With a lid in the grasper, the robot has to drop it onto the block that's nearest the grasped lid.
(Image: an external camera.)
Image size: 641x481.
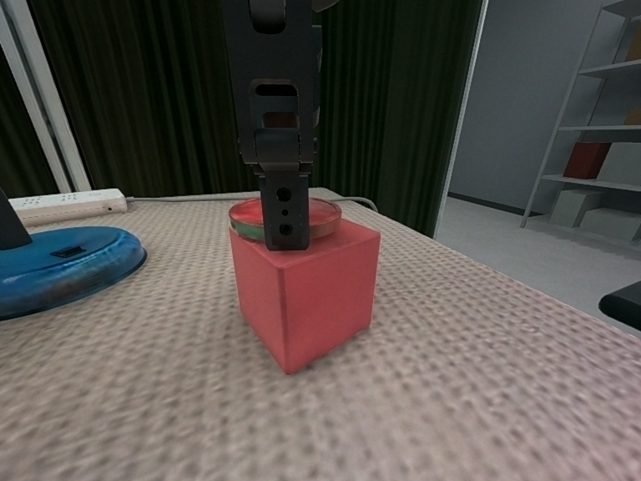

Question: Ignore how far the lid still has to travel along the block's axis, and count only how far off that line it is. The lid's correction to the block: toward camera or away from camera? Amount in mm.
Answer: Toward camera, 8.6 mm.
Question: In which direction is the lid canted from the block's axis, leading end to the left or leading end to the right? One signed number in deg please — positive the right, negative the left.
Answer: -1
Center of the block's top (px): x=302, y=227
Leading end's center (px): x=287, y=220
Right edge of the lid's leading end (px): x=340, y=219
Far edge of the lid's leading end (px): x=287, y=206
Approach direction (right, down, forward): [-0.01, 0.92, 0.39]
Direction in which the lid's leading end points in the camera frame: [-0.03, 0.92, 0.39]
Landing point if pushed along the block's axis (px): x=287, y=223
